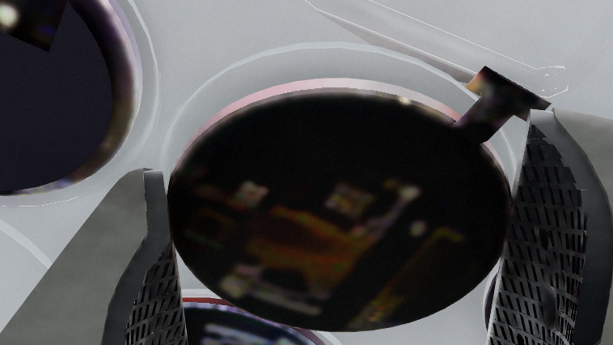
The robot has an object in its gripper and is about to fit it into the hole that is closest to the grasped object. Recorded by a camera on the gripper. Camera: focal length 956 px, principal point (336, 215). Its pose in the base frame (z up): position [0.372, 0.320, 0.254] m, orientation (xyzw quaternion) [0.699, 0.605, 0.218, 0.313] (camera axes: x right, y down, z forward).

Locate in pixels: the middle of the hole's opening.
(338, 194)
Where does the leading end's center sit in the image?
(339, 211)
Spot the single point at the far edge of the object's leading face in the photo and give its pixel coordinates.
(328, 316)
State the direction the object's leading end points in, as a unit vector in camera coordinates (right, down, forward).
[0.02, -0.72, 0.70]
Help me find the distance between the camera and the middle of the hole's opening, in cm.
13.0 cm
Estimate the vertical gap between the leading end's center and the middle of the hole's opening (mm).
2.5
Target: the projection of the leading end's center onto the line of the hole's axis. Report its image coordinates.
(337, 207)
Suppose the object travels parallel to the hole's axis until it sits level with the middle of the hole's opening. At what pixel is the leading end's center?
(340, 198)
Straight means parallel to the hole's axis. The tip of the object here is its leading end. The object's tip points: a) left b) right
a
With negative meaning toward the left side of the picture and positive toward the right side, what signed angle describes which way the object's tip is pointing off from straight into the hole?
-3°
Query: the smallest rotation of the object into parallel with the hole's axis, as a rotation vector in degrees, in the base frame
[3, -2, 0]
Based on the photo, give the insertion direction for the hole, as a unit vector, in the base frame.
[0.00, 0.00, -1.00]
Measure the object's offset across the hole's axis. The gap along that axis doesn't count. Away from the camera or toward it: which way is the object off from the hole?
away
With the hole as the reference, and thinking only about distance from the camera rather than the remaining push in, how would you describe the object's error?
Further from the camera than the target
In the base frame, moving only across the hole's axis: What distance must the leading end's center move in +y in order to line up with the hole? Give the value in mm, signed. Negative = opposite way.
-0.1
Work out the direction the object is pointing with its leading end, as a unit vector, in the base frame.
[-0.03, -0.05, -1.00]
